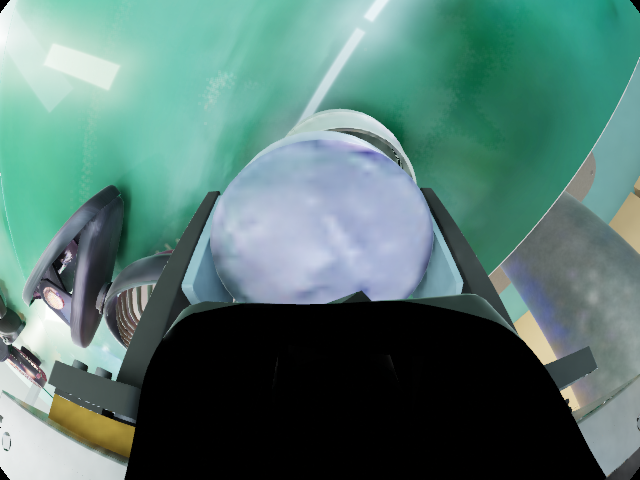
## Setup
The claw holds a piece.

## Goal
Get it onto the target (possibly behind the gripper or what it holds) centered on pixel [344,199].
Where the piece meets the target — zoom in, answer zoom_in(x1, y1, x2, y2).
zoom_in(130, 40, 430, 340)
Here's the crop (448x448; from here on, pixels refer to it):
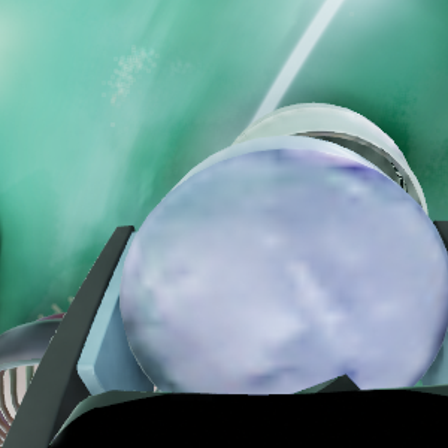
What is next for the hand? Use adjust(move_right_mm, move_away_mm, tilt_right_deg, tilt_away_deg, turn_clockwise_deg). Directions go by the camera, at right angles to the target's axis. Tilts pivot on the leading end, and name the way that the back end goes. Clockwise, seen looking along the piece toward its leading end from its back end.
adjust(8.8, -0.6, -2, 5, 0)
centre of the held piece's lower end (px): (285, 278)
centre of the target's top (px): (319, 237)
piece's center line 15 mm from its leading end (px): (287, 314)
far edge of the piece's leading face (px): (296, 384)
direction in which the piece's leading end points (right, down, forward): [-0.02, -0.49, 0.87]
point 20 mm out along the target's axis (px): (326, 278)
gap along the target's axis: 17.8 mm
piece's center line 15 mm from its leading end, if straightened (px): (285, 320)
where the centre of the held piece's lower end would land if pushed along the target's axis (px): (285, 242)
